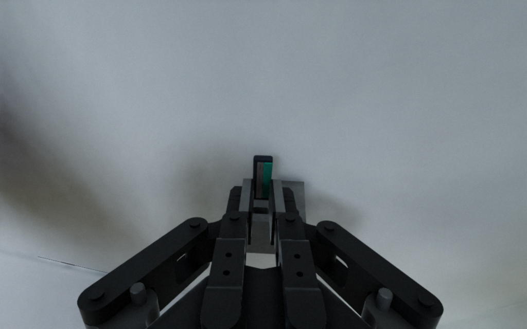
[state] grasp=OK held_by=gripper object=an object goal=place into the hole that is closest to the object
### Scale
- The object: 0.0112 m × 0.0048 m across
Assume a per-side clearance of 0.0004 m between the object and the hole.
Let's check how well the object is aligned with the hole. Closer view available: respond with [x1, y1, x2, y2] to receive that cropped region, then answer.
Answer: [220, 140, 330, 250]
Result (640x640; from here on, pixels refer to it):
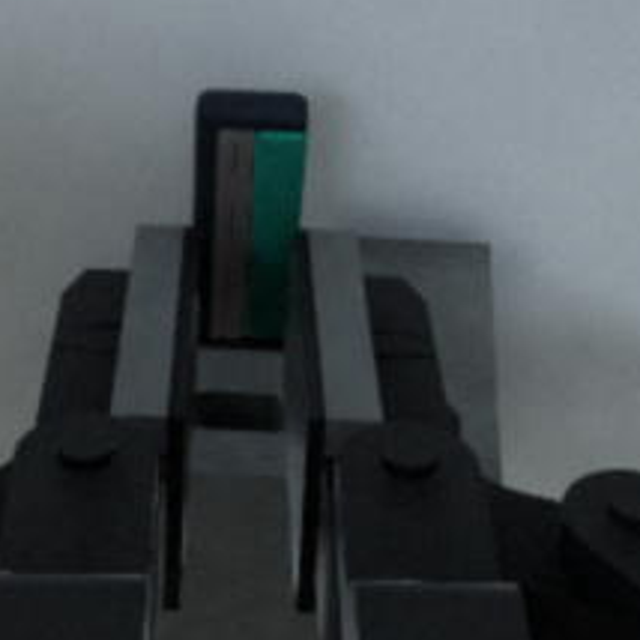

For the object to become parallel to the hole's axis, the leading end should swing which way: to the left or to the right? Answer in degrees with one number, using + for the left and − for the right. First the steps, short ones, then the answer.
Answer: Leading end at (239, 334)
30 mm back along its center line: (249, 160)
If it were straight, that would be at (244, 156)
The difference has a component of 5.4 px to the right
At about 9.88 px/mm, that's 5.4 / 9.88 = 0.5 mm
Its rear end leans asin(0.5 / 30) = 1° that way, so its leading end points to the left
So: -1

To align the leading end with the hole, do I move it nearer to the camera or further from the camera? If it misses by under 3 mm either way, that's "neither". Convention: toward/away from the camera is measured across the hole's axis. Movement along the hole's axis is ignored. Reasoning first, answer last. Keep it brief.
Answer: Leading end at (239, 334), hole at (236, 411)
Gap along the axis ≈ 21.4 mm
Pushed straight in, it lands at (237, 439)
Its miss has a component of 28.1 px nearer to the camera
Scale that way ≈ 6.81 px/mm
Offset = 28.1 / 6.81 = 4.1 mm
So: further
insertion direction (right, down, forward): [-0.02, 0.68, 0.73]
